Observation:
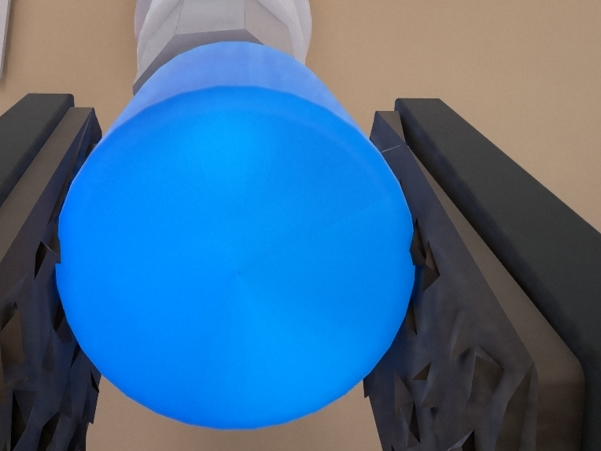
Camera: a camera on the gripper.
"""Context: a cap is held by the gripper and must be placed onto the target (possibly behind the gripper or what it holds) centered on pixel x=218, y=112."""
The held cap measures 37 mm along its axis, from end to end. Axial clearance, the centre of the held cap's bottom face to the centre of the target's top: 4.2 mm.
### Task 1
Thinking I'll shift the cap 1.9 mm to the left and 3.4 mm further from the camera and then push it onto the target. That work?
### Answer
Not yet. That move goes the wrong way. Tilt the cap's tail end 10.9° further from the camera, pivoting on its leading end. Shift the cap 1.9 mm to the left and 3.4 mm nearer to the camera. Then slide it straight on.
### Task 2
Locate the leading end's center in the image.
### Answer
x=234, y=156
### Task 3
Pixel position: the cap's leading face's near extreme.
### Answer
x=238, y=40
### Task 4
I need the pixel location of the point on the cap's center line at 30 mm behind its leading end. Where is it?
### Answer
x=236, y=240
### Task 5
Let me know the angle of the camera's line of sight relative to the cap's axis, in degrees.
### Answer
11.7°
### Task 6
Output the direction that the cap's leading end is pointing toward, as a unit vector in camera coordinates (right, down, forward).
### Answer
[-0.03, -0.29, 0.96]
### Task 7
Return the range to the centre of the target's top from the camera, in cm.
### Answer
9.6 cm
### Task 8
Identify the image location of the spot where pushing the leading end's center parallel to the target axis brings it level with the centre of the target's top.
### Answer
x=234, y=142
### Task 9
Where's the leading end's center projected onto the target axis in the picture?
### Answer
x=217, y=126
